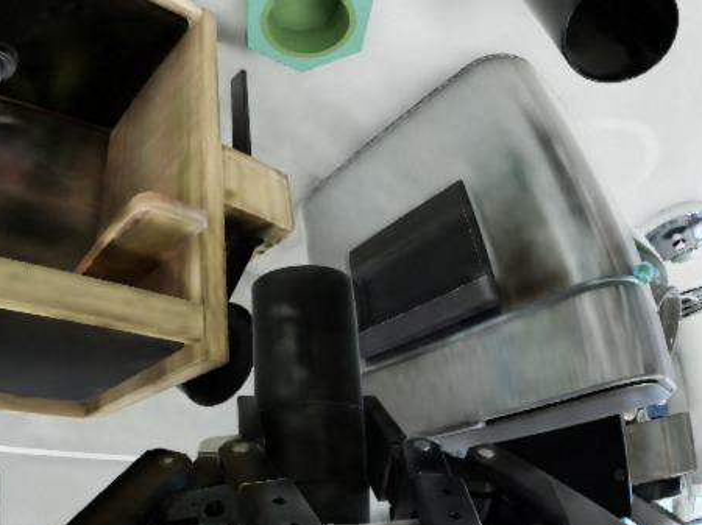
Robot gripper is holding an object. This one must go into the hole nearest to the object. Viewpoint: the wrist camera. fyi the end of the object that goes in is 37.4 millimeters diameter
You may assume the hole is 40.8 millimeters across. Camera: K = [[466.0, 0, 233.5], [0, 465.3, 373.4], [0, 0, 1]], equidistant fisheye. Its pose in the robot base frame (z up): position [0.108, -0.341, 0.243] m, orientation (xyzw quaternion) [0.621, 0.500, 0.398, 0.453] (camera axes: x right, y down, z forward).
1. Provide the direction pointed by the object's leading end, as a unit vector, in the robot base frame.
[-0.04, 0.03, -1.00]

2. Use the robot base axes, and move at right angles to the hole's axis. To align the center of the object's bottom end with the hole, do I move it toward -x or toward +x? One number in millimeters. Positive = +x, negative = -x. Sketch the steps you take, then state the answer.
Move to the right ≈ 23.2 mm, along [-0.07, 1.00, 0.00]
Move away from the viewer ≈ -22.4 mm, along [1.00, 0.07, 0.00]
x: 23.2 × -0.07 + -22.4 × 1.0 = -24.0 mm
So: -24.0

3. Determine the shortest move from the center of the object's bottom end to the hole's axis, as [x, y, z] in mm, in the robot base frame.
[-24.0, 21.5, 0.0]

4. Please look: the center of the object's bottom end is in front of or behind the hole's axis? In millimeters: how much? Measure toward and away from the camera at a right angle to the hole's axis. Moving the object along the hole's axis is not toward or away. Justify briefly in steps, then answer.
Leading end at (301, 286), hole at (308, 22)
Gap along the axis ≈ 135.3 mm
Pushed straight in, it lands at (271, 63)
Its miss has a component of 34.1 px away from the viewer
Scale that way ≈ 1.52 px/mm
Offset = 34.1 / 1.52 = 22.4 mm
So: behind, 22.4 mm

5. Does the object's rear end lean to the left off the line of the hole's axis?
yes
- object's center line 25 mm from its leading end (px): (306, 351)
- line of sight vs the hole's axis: 32°
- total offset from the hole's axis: 32.2 mm
